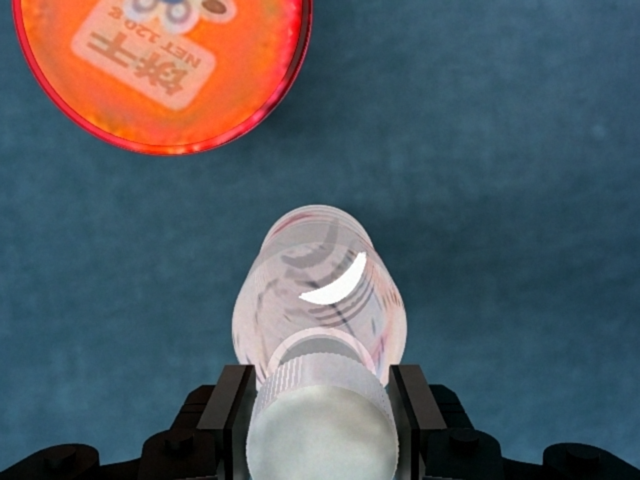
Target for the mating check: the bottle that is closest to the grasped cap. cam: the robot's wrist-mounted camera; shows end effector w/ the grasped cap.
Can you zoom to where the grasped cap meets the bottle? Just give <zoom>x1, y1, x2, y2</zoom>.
<zoom>150, 140, 490, 480</zoom>
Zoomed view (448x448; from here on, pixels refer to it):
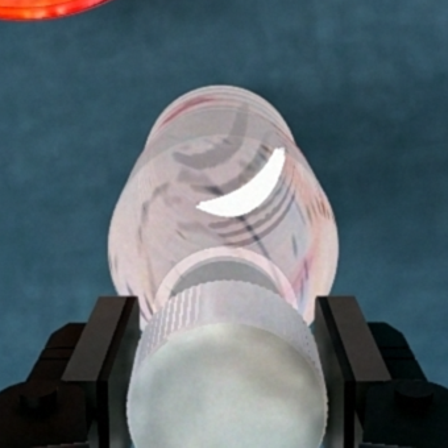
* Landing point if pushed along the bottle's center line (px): (225, 299)
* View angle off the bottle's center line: 21°
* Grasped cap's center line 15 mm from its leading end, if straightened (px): (228, 406)
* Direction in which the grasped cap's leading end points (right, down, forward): [0.00, -0.17, 0.99]
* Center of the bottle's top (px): (225, 318)
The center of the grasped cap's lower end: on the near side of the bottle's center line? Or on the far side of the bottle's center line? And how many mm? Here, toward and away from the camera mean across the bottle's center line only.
Near side, 4.2 mm
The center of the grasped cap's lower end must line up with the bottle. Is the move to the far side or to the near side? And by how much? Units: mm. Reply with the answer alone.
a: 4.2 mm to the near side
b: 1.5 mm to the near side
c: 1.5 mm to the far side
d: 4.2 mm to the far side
d
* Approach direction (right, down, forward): [-0.01, -0.16, 0.99]
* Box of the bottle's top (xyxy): [152, 247, 298, 386]
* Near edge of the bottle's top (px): (223, 246)
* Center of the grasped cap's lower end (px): (227, 366)
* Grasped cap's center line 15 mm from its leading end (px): (227, 407)
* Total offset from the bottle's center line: 4.2 mm
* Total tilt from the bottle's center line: 1°
